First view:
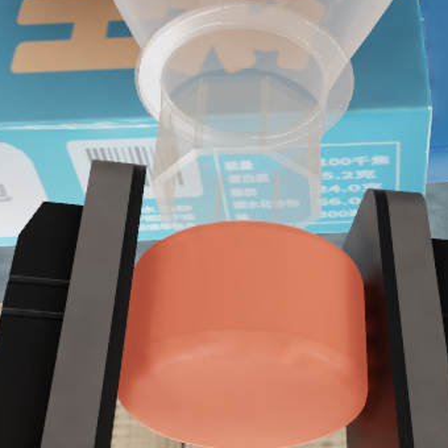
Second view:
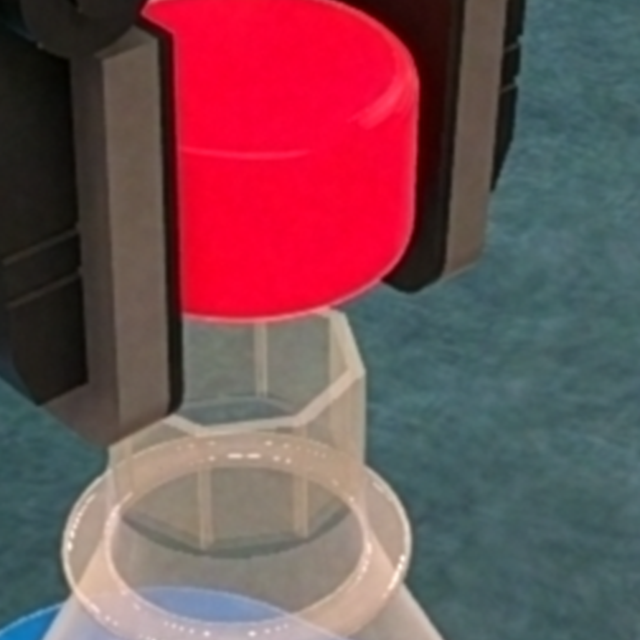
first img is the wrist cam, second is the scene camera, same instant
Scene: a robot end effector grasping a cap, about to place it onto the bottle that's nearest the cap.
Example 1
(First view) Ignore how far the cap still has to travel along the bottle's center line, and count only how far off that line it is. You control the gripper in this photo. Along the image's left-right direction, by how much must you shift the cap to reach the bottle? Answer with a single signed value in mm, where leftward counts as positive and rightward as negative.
+1.9 mm

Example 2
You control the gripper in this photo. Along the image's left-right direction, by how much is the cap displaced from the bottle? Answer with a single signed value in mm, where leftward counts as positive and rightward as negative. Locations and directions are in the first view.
-1.9 mm

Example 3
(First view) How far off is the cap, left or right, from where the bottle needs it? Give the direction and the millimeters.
1.9 mm right
